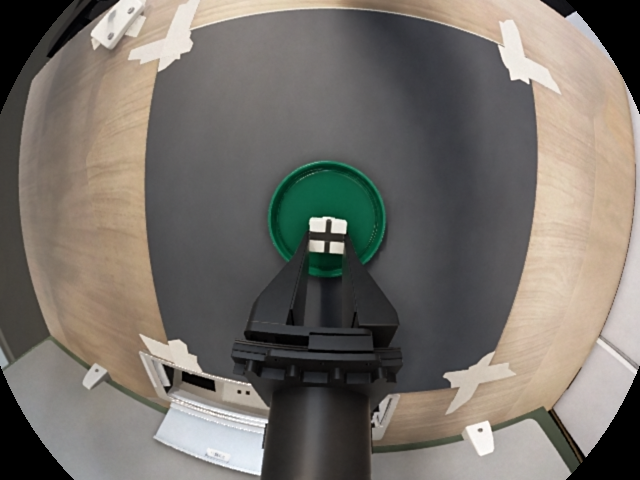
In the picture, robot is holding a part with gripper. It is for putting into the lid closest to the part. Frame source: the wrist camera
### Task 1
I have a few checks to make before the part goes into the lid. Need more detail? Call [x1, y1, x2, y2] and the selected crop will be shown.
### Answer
[190, 100, 420, 330]
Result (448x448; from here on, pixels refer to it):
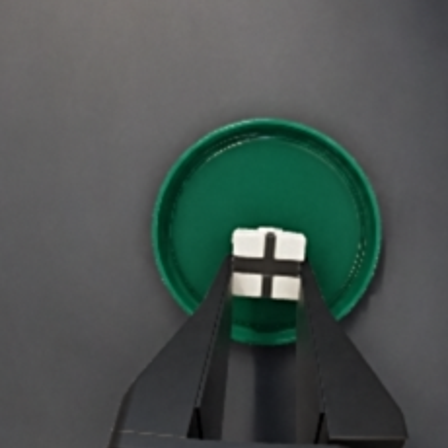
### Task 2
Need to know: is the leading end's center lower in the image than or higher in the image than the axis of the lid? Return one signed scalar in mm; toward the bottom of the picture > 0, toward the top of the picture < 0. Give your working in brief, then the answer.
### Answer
Leading end at (264, 259), lid at (265, 236)
Gap along the axis ≈ 7.5 mm
Pushed straight in, it lands at (265, 256)
Its miss has a component of 19.9 px toward the bottom of the picture
Scale that way ≈ 2.51 px/mm
Offset = 19.9 / 2.51 = 7.9 mm
Final answer: 7.9
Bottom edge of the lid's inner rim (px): (264, 341)
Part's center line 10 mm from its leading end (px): (263, 265)
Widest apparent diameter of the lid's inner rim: 219 px
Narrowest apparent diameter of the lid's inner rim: 215 px
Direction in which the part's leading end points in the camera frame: [0.04, -0.22, 0.97]
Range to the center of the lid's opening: 18.1 cm
